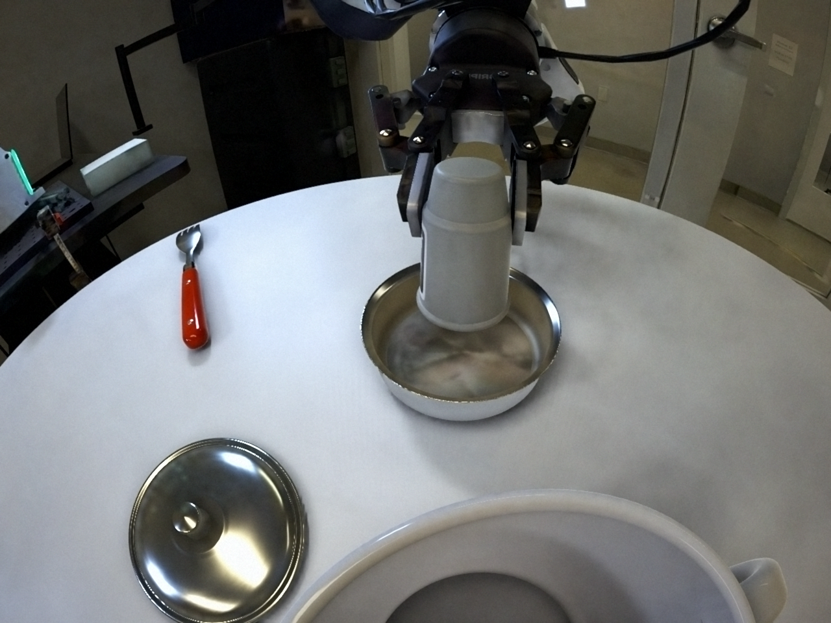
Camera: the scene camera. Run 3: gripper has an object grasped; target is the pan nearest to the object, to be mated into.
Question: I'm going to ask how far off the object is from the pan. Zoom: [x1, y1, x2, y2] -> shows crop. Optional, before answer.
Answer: [230, 150, 600, 520]
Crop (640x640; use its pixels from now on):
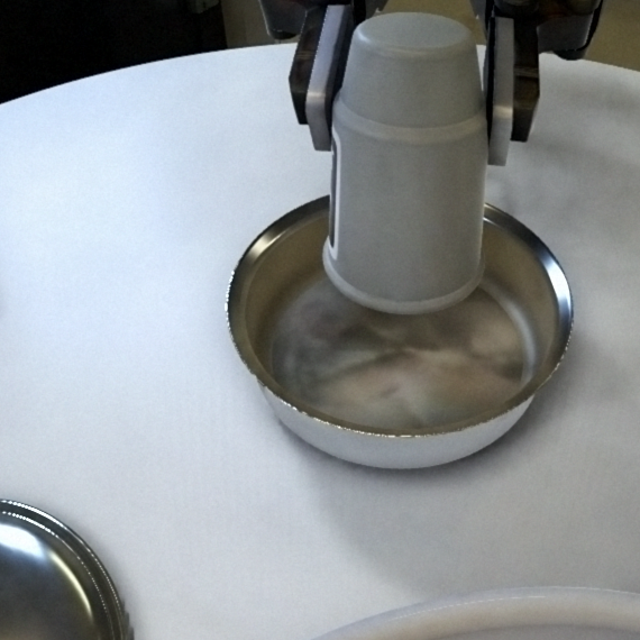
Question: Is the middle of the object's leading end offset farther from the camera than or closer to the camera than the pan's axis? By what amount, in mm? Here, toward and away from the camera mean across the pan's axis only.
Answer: farther, 7.9 mm
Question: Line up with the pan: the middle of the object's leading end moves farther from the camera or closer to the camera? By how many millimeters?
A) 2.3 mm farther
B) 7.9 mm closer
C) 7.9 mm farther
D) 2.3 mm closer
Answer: B
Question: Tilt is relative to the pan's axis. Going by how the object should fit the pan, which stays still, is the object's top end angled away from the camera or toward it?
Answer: The top end is angled 2.0 degrees away from the camera.
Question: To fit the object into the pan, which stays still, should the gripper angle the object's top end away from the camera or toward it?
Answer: Angle the top end 2.0 degrees toward the camera.
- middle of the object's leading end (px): (403, 261)
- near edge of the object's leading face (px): (401, 318)
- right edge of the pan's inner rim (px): (566, 294)
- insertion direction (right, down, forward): [0.06, 0.72, 0.69]
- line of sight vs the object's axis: 49.6 degrees
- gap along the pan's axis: 2.8 mm
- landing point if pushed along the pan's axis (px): (403, 268)
